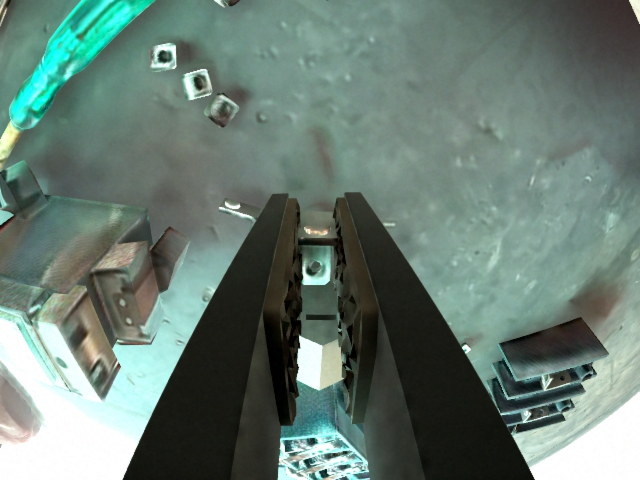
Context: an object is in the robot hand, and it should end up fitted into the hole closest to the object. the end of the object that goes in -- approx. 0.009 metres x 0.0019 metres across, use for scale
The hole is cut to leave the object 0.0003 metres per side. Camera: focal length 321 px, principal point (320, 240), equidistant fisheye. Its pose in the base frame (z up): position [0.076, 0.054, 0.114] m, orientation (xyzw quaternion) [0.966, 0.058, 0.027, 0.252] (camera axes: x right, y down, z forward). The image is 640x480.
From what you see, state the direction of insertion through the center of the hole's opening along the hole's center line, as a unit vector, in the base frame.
[0.08, -1.00, 0.00]

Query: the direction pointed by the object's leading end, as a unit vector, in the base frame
[0.09, -1.00, 0.02]

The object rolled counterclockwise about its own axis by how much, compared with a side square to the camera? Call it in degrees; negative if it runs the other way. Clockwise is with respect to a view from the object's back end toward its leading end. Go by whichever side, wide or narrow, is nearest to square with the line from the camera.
2

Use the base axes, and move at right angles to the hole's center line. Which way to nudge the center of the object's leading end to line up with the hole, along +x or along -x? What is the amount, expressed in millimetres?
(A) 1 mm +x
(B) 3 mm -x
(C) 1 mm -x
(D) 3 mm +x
D

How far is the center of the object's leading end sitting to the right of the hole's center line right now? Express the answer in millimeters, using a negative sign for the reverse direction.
-3

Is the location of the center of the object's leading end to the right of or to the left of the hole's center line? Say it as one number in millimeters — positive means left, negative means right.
3
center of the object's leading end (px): (314, 282)
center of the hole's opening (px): (321, 317)
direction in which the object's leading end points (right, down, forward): [-0.04, 0.88, 0.47]
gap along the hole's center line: 14 mm
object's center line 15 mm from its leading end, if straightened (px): (315, 237)
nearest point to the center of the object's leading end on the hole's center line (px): (323, 282)
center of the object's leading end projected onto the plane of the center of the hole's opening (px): (312, 317)
